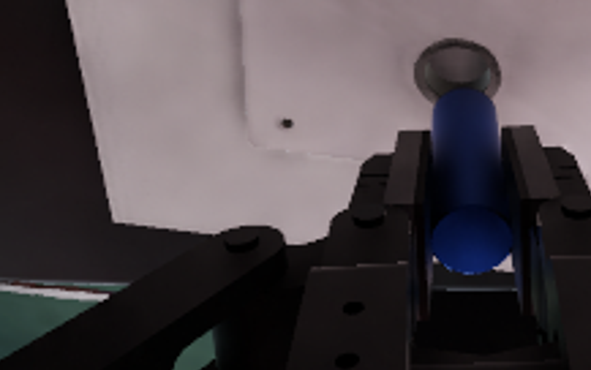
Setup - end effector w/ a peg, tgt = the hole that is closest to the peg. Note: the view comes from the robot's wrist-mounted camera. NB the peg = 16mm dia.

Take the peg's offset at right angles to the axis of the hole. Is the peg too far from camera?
Yes
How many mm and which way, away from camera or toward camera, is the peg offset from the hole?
4.4 mm away from the camera.
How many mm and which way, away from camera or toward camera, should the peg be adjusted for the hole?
4.4 mm toward the camera.
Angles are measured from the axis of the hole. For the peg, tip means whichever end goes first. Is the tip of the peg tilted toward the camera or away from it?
away
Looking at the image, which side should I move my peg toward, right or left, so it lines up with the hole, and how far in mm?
Left, 2.6 mm
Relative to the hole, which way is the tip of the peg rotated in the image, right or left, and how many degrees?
Left, 4 degrees
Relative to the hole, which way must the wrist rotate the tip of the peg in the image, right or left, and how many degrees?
Right, 4 degrees
